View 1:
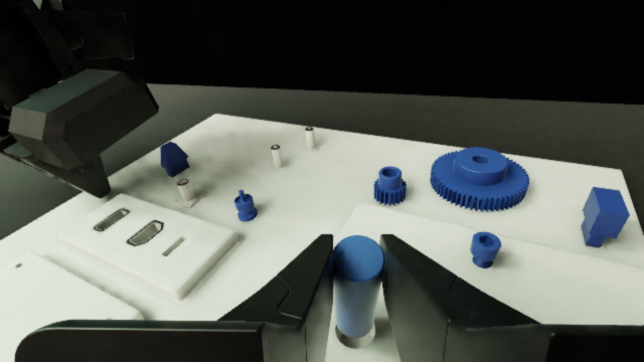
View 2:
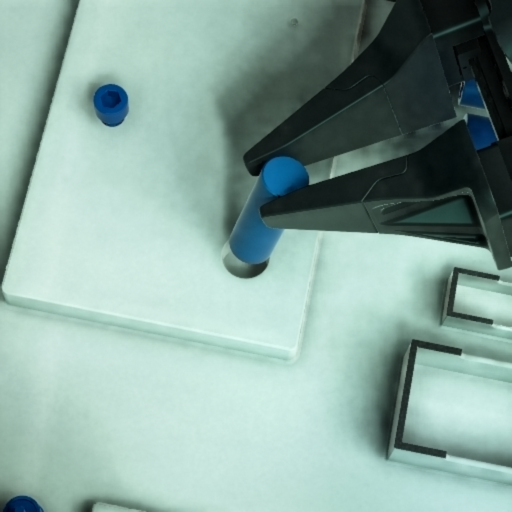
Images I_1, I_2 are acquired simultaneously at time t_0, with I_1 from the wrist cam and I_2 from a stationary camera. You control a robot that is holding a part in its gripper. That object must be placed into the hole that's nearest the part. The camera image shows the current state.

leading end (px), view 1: (354, 318)
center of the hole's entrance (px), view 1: (355, 328)
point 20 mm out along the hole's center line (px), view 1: (353, 300)
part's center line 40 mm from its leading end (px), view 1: (357, 271)
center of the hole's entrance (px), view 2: (245, 255)
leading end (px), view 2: (250, 244)
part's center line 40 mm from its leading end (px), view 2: (278, 190)
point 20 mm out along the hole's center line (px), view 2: (247, 235)
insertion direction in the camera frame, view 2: [-0.04, 0.34, 0.94]
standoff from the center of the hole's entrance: 10.4 mm
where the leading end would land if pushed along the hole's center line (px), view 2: (249, 254)
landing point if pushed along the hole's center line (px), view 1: (355, 332)

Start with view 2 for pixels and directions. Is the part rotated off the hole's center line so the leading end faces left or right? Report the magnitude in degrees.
left, 10°

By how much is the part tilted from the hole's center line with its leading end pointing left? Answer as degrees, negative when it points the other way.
10

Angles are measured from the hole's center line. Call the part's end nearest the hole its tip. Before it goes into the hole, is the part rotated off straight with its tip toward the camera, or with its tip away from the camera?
It's rotated with its tip toward the camera.

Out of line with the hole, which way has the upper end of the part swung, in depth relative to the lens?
Away from the lens
